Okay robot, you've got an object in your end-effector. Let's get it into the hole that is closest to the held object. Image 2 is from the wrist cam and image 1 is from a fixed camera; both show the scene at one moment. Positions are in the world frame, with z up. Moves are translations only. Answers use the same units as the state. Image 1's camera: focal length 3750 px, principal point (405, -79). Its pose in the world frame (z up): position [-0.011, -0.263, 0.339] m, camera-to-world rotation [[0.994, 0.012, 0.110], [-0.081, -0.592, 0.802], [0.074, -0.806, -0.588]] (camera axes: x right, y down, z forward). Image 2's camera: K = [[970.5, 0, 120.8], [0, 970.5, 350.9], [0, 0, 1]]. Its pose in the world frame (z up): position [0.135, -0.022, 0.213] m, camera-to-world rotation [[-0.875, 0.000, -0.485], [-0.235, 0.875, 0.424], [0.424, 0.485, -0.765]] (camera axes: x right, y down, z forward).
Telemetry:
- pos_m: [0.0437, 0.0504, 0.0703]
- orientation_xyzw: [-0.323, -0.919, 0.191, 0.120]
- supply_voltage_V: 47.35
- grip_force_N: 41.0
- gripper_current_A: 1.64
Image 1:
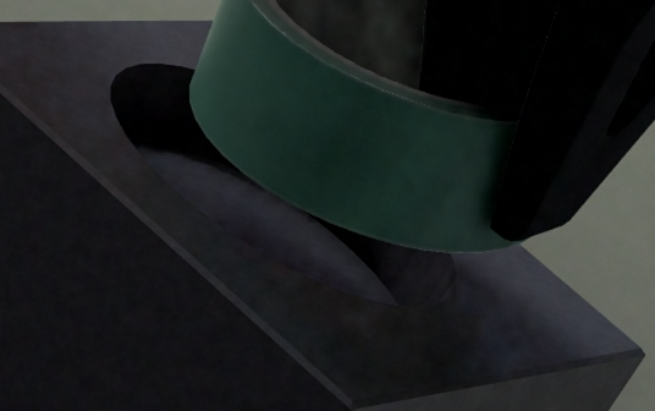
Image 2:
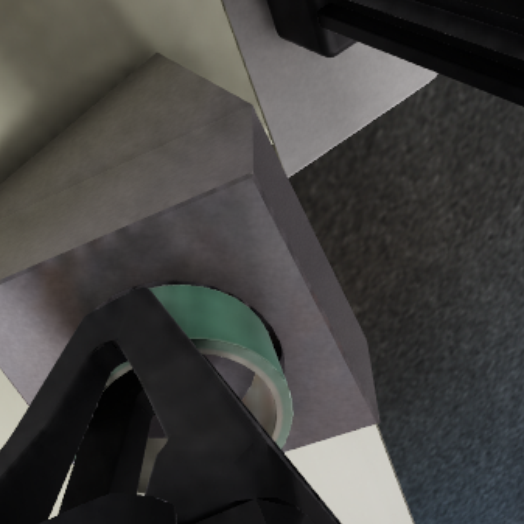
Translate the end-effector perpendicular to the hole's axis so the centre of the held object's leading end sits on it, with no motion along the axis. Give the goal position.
[0.0401, 0.0578, 0.0704]
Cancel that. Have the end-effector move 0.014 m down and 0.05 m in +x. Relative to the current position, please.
[0.0500, 0.0000, -0.0140]
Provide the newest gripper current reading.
1.64 A
